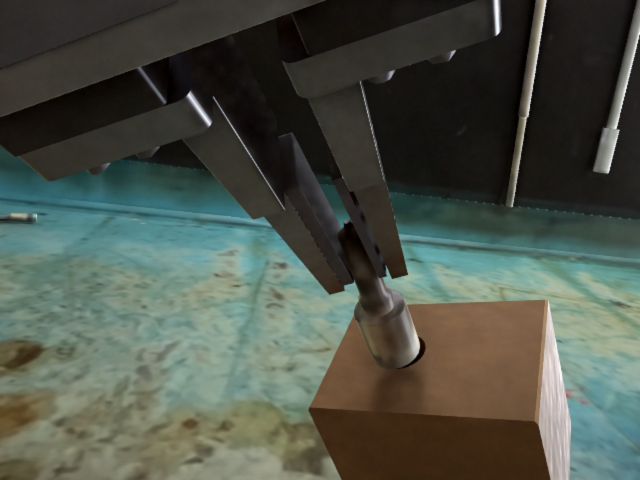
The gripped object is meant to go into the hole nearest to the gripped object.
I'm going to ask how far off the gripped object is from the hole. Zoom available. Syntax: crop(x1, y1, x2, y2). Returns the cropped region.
crop(250, 220, 510, 480)
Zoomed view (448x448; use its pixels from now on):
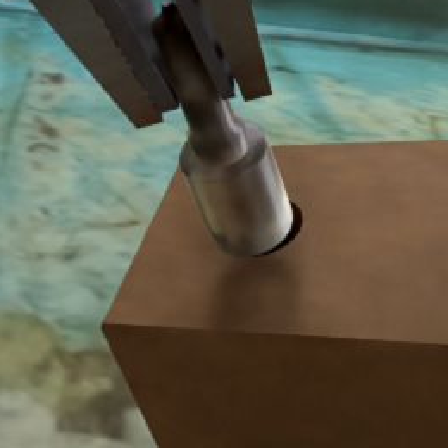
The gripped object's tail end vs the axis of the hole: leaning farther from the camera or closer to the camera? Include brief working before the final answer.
Leading end at [250, 224]
30 mm back along its center line: [198, 85]
If it were straight, that would be at [196, 71]
The difference has a component of 12.1 px closer to the camera
At about 3.5 px/mm, that's 12.1 / 3.5 = 3.5 mm
Its tail end leans asin(3.5 / 30) = 7° that way, so its leading end points farther from the camera
Answer: Closer
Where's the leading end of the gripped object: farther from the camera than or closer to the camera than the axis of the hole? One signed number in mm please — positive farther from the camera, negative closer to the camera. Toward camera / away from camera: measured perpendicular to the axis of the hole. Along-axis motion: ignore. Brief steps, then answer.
Leading end at [250, 224], hole at [259, 225]
Gap along the axis ≈ 5.8 mm
Pushed straight in, it lands at [260, 250]
Its miss has a component of 23.9 px closer to the camera
Scale that way ≈ 4.02 px/mm
Offset = 23.9 / 4.02 = 5.9 mm
Answer: -5.9
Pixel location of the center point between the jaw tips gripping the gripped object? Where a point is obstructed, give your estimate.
[193, 64]
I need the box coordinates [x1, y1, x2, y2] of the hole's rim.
[218, 196, 302, 256]
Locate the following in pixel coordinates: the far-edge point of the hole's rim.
[250, 199]
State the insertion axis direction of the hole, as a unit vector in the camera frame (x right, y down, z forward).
[0.33, 0.83, 0.45]
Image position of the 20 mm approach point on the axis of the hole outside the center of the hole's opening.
[226, 132]
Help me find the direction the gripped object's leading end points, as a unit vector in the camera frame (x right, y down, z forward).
[0.33, 0.77, 0.55]
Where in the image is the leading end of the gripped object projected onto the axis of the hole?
[250, 199]
